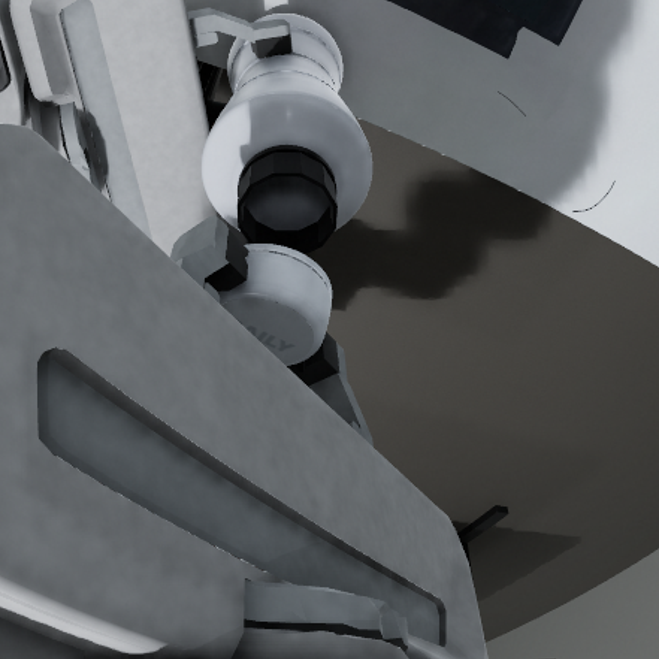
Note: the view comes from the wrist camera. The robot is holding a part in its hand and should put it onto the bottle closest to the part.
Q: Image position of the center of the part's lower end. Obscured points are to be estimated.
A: (270, 288)

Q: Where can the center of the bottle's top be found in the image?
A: (287, 217)

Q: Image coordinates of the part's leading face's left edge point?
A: (209, 281)

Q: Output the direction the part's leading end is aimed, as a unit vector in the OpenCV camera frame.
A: [0.21, -0.74, 0.64]

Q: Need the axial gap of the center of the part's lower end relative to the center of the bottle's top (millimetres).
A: 20.5

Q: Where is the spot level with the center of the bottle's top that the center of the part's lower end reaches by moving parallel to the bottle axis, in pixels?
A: (271, 250)

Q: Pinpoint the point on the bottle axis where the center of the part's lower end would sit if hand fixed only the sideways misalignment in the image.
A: (287, 253)

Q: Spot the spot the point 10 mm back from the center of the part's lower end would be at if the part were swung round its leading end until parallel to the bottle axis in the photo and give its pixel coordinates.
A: (269, 308)

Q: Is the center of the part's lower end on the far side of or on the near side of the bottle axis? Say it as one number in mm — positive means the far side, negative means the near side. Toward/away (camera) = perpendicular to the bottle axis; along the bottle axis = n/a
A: 14.2

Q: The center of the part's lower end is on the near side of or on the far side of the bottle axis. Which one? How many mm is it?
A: 14.2 mm to the far side

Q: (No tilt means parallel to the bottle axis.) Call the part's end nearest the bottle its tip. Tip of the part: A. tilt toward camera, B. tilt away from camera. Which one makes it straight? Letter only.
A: B

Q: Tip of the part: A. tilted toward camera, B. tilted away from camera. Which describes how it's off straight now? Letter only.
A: A

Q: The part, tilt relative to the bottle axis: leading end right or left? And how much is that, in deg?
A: 8° right

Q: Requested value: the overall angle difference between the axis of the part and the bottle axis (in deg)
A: 11
